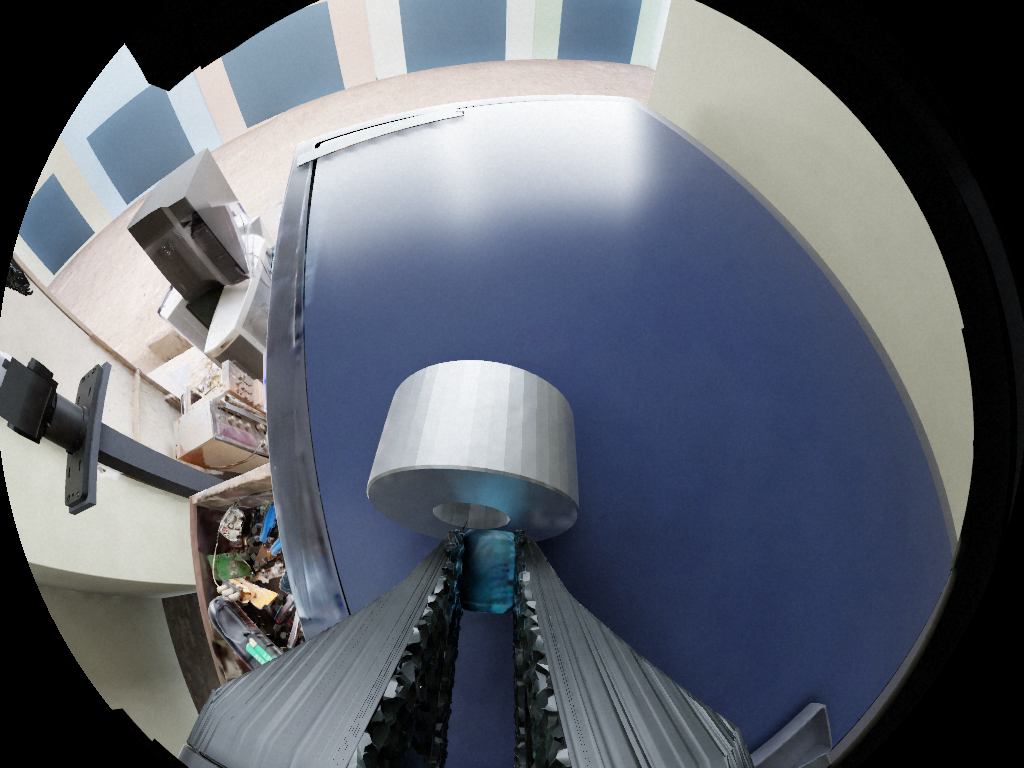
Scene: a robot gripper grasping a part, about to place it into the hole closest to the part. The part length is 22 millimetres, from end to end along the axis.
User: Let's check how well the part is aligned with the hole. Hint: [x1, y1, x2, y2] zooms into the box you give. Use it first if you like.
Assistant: [360, 420, 590, 650]
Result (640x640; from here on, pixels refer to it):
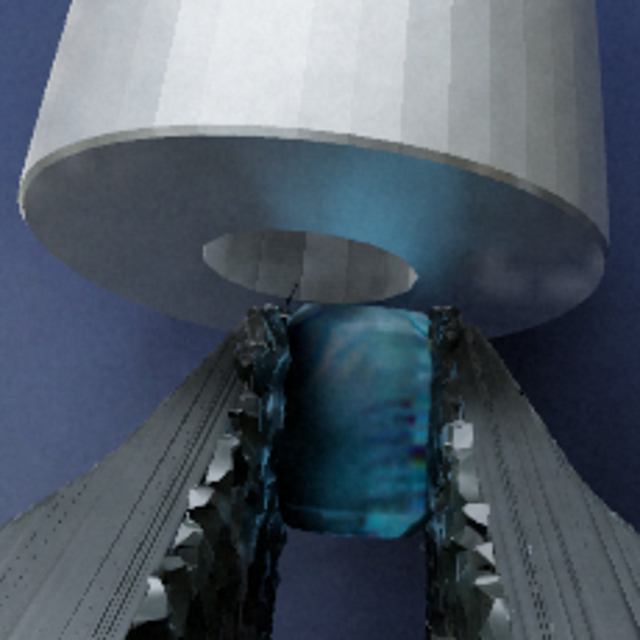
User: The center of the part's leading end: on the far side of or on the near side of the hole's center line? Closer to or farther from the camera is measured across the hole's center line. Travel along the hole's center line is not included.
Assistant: far side
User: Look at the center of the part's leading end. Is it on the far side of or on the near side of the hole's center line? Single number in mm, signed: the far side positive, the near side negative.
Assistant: 3
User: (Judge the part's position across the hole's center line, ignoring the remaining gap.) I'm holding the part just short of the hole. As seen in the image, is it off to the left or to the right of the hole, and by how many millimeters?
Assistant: To the right, 6 mm
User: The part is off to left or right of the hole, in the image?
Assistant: Right
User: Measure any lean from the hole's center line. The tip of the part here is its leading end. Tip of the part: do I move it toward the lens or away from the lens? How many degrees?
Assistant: Away from the lens, 11°
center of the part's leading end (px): (365, 312)
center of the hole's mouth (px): (309, 270)
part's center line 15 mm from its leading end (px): (355, 460)
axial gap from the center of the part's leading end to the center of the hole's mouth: 3 mm
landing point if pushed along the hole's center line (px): (367, 286)
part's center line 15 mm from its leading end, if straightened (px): (354, 459)
